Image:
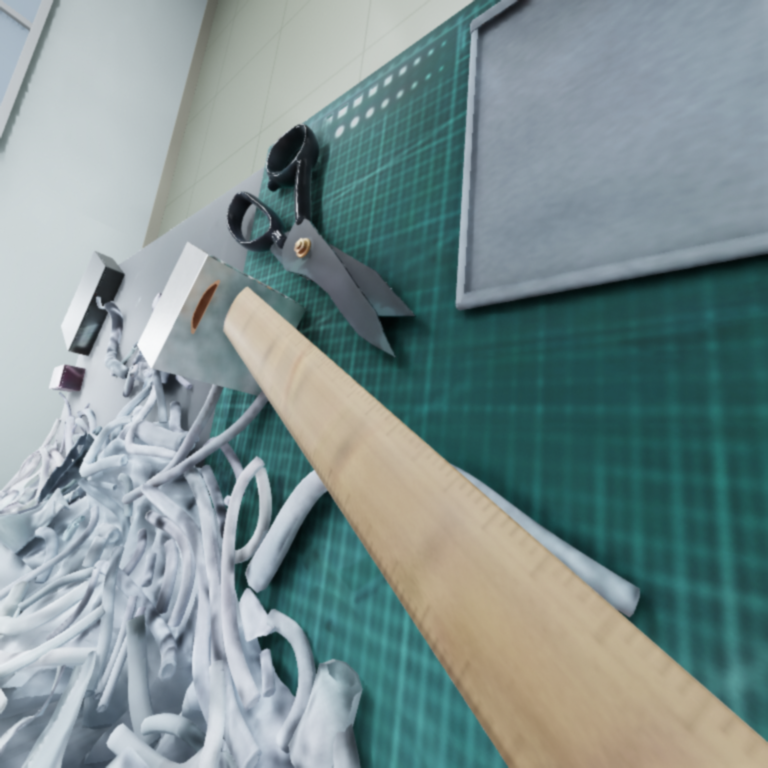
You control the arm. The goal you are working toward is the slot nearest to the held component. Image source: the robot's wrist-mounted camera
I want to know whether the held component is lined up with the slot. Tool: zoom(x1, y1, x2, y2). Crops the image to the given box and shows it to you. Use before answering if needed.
zoom(160, 220, 340, 400)
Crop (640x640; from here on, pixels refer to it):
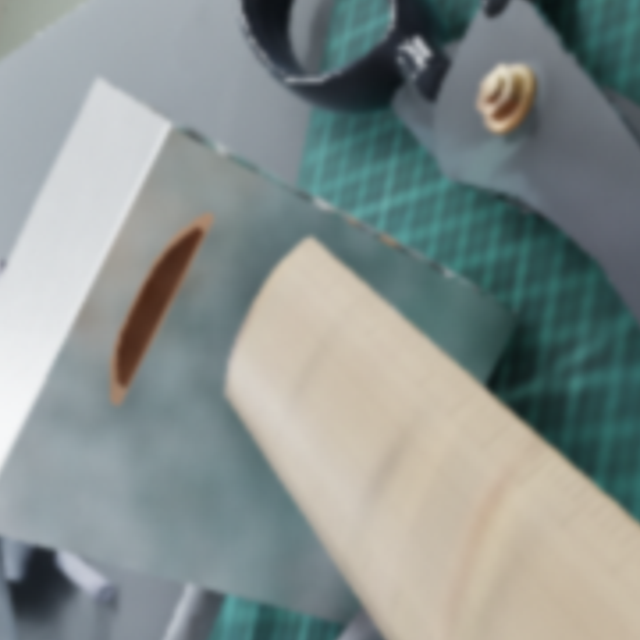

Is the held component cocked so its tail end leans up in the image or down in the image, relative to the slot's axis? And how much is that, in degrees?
Up, 5°

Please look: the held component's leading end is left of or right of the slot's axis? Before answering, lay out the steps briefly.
Leading end at (261, 314), slot at (150, 304)
Gap along the axis ≈ 18.3 mm
Pushed straight in, it lands at (216, 278)
Its miss has a component of 70.2 px right
Scale that way ≈ 6.8 px/mm
Offset = 70.2 / 6.8 = 10.3 mm
Answer: Right

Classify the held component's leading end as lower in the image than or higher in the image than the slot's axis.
Higher
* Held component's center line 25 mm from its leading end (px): (304, 364)
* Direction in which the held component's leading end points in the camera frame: [-0.53, -0.42, 0.74]
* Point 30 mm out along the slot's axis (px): (223, 371)
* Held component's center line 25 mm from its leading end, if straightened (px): (333, 371)
